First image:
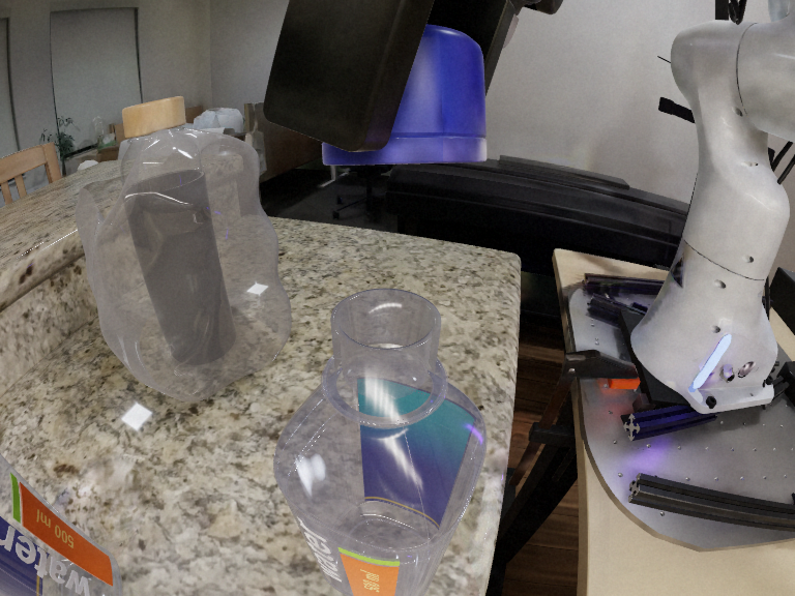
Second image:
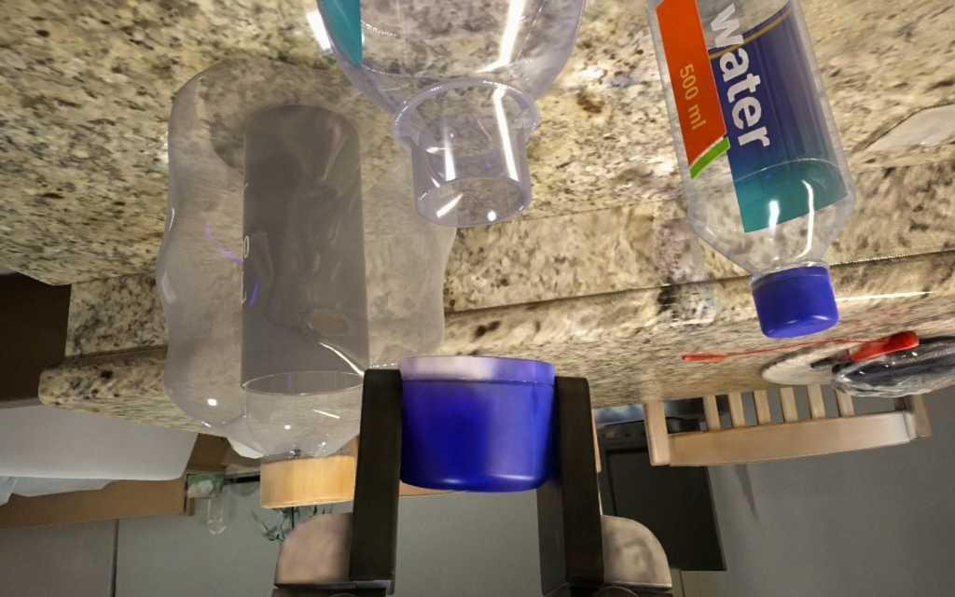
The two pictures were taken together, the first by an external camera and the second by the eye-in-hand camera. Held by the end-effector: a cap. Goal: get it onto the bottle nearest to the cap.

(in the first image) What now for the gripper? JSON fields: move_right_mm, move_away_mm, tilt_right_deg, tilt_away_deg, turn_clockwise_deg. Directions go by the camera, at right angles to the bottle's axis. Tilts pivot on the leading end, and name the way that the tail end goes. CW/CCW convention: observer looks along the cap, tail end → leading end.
{"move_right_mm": -2.7, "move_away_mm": -1.9, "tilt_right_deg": 4, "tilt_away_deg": -10, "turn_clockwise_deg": 0}
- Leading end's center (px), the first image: (404, 160)
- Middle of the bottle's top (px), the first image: (385, 317)
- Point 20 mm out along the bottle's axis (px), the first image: (388, 235)
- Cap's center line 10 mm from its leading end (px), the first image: (403, 108)
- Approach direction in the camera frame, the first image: [-0.04, 0.84, 0.54]
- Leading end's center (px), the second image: (475, 362)
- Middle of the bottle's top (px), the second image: (473, 203)
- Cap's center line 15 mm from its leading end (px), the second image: (473, 440)
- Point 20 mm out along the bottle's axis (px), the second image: (482, 291)
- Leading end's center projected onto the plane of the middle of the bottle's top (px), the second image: (460, 200)
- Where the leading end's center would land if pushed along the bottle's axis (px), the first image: (397, 312)
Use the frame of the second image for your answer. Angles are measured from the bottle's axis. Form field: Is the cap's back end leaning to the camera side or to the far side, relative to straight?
The back end leans 7° to the far side.
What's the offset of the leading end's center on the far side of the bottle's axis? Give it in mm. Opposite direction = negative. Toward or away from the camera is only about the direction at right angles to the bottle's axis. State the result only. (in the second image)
-1.8
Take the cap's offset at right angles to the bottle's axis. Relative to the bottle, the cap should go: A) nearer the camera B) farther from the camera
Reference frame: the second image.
B
